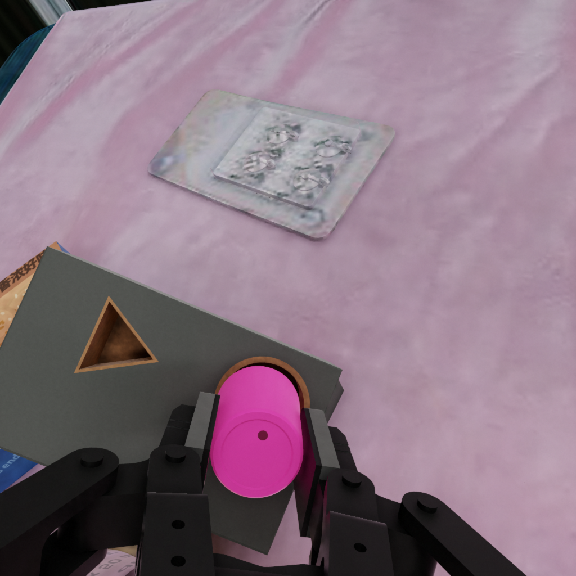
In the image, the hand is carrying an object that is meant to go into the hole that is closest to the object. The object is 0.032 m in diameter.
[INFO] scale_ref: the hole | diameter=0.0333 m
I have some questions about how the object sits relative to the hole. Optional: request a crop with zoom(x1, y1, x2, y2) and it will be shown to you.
zoom(170, 320, 360, 510)
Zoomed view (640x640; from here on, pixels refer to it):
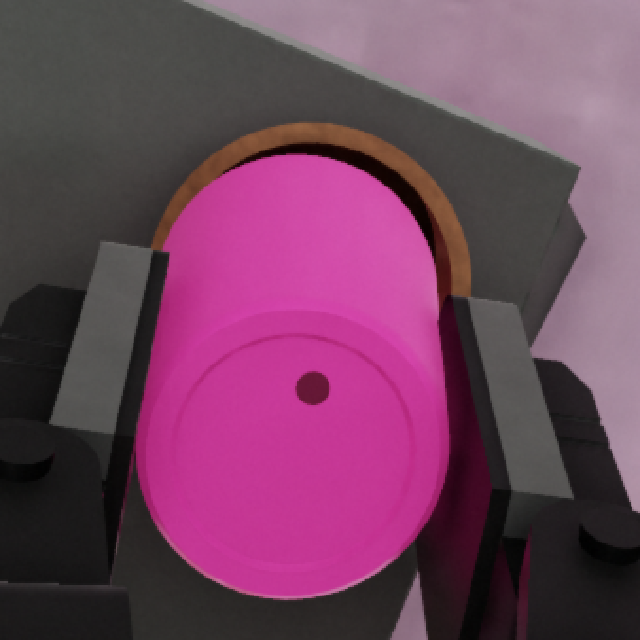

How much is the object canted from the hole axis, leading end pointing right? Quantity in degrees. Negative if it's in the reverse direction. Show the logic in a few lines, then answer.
Leading end at (296, 290)
30 mm back along its center line: (301, 387)
If it were straight, that would be at (298, 345)
The difference has a component of 3.3 px right
At about 10.39 px/mm, that's 3.3 / 10.39 = 0.3 mm
Its back end leans asin(0.3 / 30) = 1° that way, so its leading end points left
So: -1

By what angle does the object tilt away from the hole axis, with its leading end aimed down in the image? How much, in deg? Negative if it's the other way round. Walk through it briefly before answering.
Leading end at (296, 290)
30 mm back along its center line: (301, 387)
If it were straight, that would be at (298, 345)
The difference has a component of 42.6 px down in the image
At about 10.52 px/mm, that's 42.6 / 10.52 = 4.0 mm
Its back end leans asin(4.0 / 30) = 8° that way, so its leading end points up in the image
So: -8
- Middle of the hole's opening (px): (310, 284)
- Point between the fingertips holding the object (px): (292, 393)
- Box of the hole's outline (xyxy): [167, 143, 450, 426]
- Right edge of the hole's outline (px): (451, 282)
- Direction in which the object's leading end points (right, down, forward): [-0.08, -0.08, 0.99]

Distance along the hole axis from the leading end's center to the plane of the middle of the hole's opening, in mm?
Unclear when looking along the axis: roughly 0 to 20 mm. A look from the side would settle it.
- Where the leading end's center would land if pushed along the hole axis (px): (295, 282)
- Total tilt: 8 degrees
